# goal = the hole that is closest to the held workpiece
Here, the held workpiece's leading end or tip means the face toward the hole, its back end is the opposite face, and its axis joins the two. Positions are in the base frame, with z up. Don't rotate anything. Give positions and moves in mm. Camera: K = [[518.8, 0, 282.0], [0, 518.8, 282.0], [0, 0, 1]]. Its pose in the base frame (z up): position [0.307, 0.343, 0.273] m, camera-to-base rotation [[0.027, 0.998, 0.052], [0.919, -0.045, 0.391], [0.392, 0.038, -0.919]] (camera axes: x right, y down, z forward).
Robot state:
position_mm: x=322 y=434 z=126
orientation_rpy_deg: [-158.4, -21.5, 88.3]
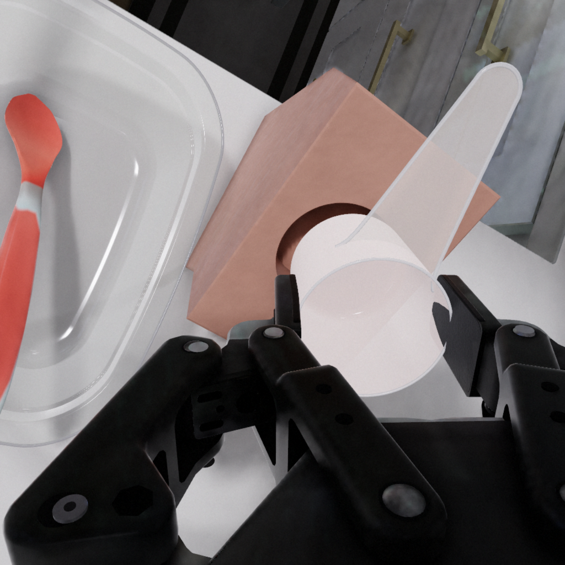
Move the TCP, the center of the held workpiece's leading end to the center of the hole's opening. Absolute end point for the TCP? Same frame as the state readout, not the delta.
x=320 y=431 z=123
